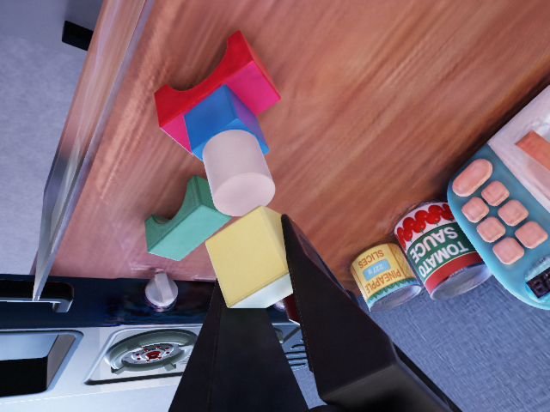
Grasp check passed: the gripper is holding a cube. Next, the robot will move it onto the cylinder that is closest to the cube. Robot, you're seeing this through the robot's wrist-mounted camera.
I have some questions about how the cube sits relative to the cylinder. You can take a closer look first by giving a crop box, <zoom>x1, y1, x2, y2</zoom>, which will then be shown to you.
<zoom>140, 130, 320, 310</zoom>
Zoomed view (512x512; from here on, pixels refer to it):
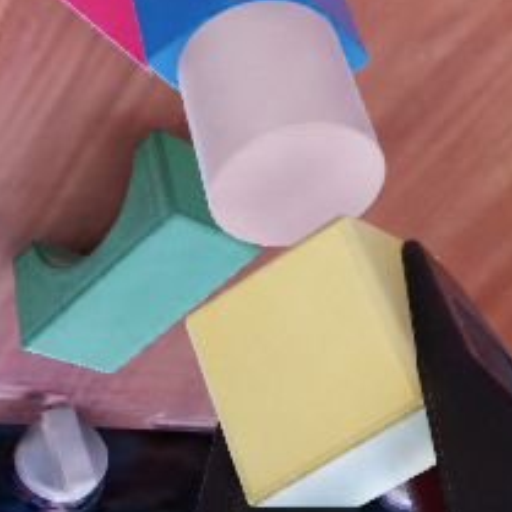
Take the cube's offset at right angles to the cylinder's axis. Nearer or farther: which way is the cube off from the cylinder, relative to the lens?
Nearer
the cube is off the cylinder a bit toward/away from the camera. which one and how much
toward, 1.9 mm
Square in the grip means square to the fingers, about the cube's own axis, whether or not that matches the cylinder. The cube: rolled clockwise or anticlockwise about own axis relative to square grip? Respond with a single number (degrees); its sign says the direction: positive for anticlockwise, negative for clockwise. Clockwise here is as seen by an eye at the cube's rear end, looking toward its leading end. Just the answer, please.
-1
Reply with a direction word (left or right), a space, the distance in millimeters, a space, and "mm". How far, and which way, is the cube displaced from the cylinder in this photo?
left 1.7 mm
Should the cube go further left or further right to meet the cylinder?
right
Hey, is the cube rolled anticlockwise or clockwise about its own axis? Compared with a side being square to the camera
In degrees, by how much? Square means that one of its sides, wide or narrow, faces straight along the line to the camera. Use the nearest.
anticlockwise, 23 degrees
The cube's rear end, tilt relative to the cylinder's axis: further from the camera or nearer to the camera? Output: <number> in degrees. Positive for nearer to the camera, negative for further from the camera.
-11
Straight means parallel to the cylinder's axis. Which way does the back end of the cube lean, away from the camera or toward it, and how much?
Away from the camera, 11 degrees.
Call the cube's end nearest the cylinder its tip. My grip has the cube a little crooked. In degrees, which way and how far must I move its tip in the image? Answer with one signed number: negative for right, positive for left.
-5°
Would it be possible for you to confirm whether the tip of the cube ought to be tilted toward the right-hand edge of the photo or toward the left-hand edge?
It ought to be tilted toward the right-hand edge.
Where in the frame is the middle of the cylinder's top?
[299, 189]
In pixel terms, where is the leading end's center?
[317, 283]
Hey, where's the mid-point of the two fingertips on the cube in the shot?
[353, 315]
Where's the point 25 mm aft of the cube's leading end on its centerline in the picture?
[383, 438]
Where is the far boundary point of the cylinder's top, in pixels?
[315, 241]
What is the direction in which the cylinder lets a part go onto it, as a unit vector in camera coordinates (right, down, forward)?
[-0.28, -0.75, 0.60]
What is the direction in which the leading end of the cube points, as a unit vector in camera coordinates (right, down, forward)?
[-0.39, -0.82, 0.42]
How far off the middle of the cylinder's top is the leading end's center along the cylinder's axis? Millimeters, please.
19.7 mm
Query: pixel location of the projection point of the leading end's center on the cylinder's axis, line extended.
[330, 287]
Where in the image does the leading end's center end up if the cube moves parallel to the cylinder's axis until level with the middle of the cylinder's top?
[286, 185]
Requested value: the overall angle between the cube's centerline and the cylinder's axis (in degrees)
13 degrees
